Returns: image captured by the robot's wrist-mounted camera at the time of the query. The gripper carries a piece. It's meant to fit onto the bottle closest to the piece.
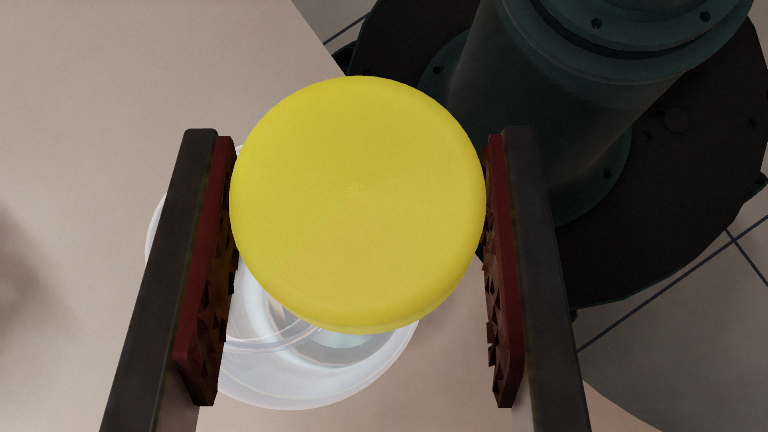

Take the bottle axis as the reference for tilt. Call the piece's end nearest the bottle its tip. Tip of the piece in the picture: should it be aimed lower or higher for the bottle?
higher
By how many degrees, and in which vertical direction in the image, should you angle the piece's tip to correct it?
5° up
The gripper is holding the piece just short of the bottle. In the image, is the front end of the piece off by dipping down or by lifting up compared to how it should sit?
down
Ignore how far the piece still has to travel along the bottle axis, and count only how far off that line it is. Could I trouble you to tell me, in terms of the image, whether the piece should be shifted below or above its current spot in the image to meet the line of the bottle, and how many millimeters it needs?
Below, 5.1 mm
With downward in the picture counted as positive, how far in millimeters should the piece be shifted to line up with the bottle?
+5.1 mm
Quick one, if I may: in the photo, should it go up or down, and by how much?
Down, 5.1 mm
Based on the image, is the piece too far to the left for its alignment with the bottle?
No
